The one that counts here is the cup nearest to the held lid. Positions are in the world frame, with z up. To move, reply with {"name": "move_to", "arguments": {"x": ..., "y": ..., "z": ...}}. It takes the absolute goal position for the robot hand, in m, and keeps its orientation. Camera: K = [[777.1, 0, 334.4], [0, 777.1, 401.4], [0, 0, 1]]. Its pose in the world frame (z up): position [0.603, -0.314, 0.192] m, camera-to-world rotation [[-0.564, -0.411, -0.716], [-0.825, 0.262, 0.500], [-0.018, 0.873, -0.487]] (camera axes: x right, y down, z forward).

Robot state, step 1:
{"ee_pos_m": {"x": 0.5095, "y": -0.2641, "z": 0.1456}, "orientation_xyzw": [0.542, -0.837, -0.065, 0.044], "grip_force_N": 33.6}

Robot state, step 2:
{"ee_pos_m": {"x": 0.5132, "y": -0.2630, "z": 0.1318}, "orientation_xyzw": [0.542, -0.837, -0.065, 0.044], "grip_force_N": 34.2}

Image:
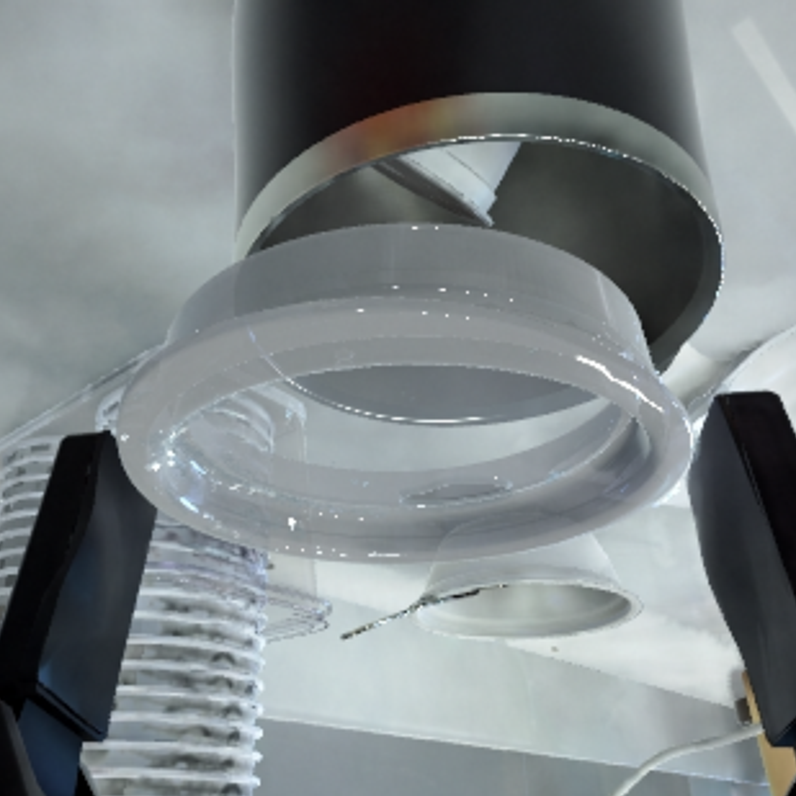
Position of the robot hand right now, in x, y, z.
{"x": 0.5132, "y": -0.2630, "z": 0.1318}
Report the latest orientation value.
[0.542, -0.837, -0.065, 0.044]
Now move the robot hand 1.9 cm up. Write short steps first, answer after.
Now at {"x": 0.5132, "y": -0.2630, "z": 0.1318}
Move by {"x": 0.0000, "y": 0.0000, "z": 0.0190}
x: 0.5132 + 0.0000 = 0.5132
y: -0.2630 + 0.0000 = -0.2630
z: 0.1318 + 0.0190 = 0.1508
So: {"name": "move_to", "arguments": {"x": 0.5132, "y": -0.2630, "z": 0.1508}}
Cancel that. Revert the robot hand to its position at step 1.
{"name": "move_to", "arguments": {"x": 0.5095, "y": -0.2641, "z": 0.1456}}
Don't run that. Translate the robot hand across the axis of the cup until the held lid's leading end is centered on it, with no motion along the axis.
{"name": "move_to", "arguments": {"x": 0.5041, "y": -0.2709, "z": 0.1318}}
